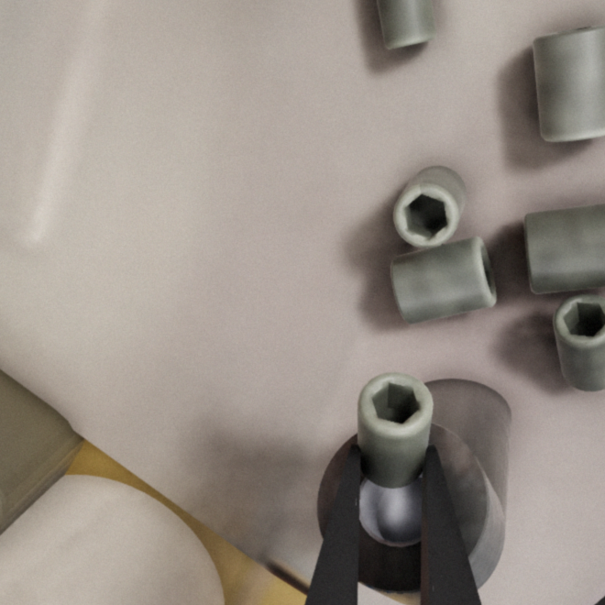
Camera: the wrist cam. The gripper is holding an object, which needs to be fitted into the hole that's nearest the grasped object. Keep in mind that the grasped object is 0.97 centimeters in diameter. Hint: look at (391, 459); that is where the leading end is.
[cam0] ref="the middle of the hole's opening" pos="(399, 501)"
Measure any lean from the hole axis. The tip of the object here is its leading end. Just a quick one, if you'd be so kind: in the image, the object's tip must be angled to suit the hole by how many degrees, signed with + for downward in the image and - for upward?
-11°

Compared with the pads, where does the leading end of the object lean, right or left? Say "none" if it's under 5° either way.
none

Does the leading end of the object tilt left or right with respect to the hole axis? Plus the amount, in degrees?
left, 15°

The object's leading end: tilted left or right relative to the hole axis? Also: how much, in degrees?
left, 15°

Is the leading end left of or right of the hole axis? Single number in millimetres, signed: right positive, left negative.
0

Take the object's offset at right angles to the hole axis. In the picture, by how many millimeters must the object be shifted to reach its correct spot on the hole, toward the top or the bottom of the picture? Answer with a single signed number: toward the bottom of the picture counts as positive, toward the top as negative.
+5 mm

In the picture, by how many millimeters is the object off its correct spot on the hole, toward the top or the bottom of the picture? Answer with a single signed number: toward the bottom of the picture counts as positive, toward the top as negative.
-5 mm
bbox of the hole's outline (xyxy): [360, 461, 440, 543]
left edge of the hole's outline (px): (360, 504)
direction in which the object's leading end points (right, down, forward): [0.03, 0.57, 0.82]
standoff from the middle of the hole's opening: 7 mm
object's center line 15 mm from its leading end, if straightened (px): (365, 429)
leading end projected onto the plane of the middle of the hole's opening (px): (401, 470)
